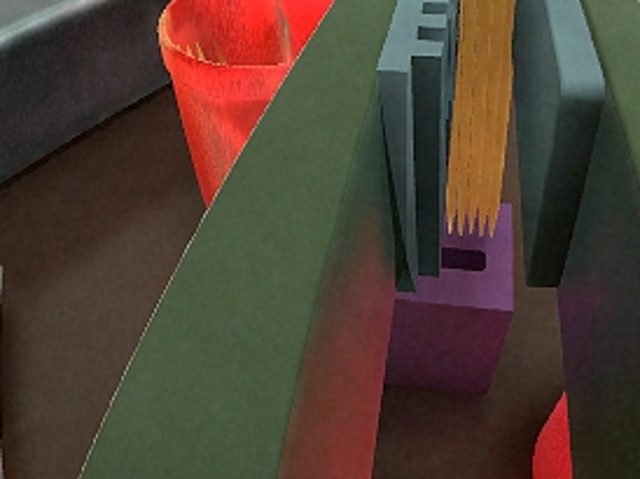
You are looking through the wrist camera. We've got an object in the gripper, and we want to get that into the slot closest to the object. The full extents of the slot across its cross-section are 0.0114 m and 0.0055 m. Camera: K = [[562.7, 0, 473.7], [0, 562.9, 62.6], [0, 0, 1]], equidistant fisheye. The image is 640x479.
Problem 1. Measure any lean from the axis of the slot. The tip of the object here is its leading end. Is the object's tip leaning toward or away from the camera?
It's leaning away from the camera.
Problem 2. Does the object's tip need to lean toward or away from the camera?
It needs to lean toward the camera.
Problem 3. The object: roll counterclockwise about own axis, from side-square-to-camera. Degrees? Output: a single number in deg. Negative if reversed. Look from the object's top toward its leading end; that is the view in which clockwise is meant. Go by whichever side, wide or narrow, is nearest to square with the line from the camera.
+1.6
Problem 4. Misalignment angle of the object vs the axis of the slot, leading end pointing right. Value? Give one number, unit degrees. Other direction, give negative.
+3.9
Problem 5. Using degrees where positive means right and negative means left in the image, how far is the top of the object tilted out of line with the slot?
-3.9°
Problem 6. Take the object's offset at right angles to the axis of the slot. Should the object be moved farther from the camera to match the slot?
No
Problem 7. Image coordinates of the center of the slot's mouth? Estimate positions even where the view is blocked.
x=457, y=258
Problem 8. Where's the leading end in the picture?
x=470, y=233
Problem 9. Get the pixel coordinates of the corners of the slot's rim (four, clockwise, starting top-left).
x=430, y=245, x=486, y=251, x=485, y=272, x=427, y=266
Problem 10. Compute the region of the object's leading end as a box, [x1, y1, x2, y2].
[448, 227, 492, 239]
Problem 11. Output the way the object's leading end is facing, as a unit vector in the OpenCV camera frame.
[-0.05, 0.84, 0.54]
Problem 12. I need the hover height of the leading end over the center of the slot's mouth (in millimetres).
3.4
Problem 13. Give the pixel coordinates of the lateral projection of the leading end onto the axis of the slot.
x=459, y=248
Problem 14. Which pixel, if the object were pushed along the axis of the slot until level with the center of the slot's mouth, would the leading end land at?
x=469, y=243
